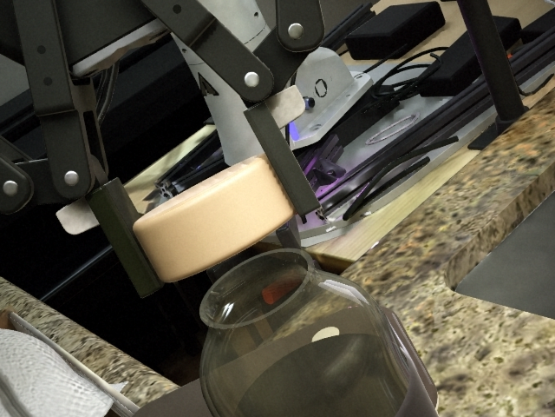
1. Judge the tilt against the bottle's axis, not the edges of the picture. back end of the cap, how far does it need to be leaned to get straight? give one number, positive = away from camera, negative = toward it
-17°
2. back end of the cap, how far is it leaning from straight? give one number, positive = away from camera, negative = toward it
+17°
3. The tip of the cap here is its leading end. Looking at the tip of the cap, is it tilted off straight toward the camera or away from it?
Toward
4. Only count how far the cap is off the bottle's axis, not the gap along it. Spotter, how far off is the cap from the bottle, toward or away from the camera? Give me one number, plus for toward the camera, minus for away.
-3 mm
